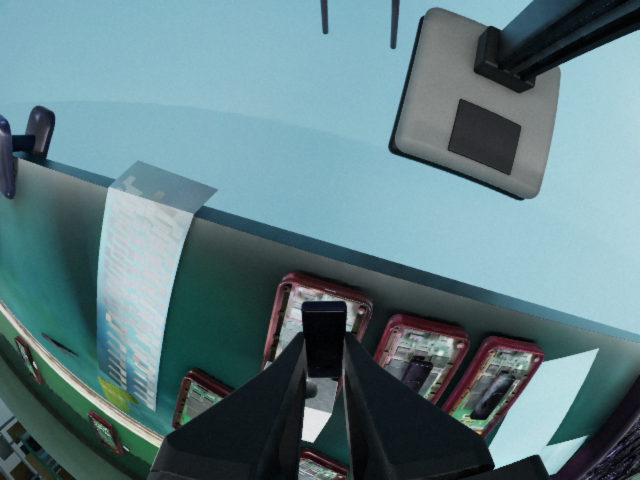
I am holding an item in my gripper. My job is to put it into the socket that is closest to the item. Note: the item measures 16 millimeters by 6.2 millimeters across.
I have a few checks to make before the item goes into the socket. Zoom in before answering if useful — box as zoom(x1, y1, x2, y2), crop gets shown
zoom(220, 270, 400, 450)
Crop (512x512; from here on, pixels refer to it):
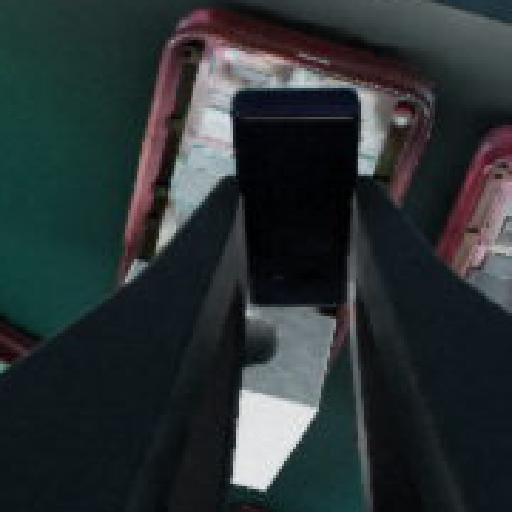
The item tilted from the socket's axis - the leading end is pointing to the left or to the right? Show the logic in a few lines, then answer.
Leading end at (298, 296)
30 mm back along its center line: (297, 181)
If it were straight, that would be at (345, 184)
The difference has a component of 46.5 px to the left
At about 7.41 px/mm, that's 46.5 / 7.41 = 6.3 mm
Its tail end leans asin(6.3 / 30) = 12° that way, so its leading end points to the right
Final answer: Right
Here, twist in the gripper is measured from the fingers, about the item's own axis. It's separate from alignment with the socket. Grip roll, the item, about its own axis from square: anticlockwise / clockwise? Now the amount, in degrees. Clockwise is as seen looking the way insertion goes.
Anticlockwise, 1°
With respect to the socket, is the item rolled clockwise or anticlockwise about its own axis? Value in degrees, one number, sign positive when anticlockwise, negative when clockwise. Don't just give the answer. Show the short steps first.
Across its leading end, its midline runs from (248, 296) to (347, 295)
Matched to the socket, that would run from (250, 288) to (347, 303)
So it's rolled about 12° anticlockwise
Final answer: 12
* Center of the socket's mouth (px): (219, 330)
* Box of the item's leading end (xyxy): [248, 281, 348, 310]
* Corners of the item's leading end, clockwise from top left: (249, 283), (346, 281), (348, 309), (248, 310)
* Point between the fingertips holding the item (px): (297, 207)
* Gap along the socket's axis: 15.9 mm
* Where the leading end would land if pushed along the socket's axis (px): (279, 340)
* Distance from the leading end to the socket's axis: 10.7 mm
